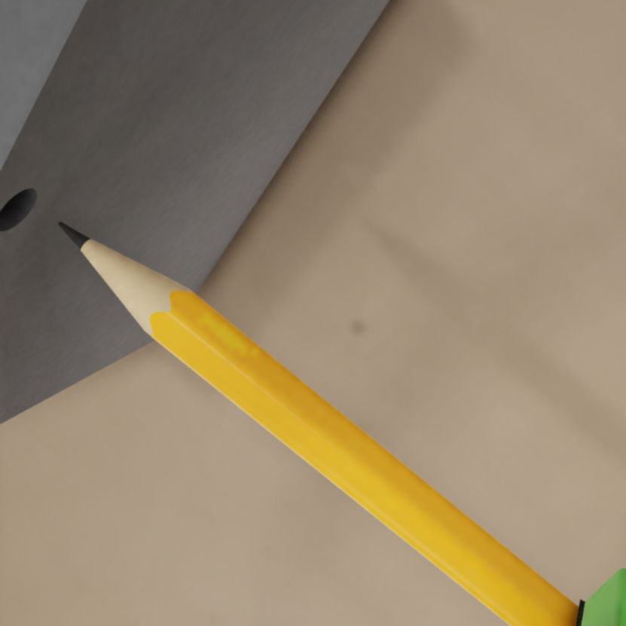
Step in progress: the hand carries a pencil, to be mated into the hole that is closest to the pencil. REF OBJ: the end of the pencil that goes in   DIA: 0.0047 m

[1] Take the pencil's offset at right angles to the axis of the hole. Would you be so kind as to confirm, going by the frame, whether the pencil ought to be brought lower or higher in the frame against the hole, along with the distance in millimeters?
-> Lower, 2 mm
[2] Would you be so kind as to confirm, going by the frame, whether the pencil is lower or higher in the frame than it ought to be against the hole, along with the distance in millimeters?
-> Higher, 2 mm
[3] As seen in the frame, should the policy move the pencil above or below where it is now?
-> Below
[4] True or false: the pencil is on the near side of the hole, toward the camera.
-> False
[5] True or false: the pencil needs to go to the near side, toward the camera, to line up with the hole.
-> True
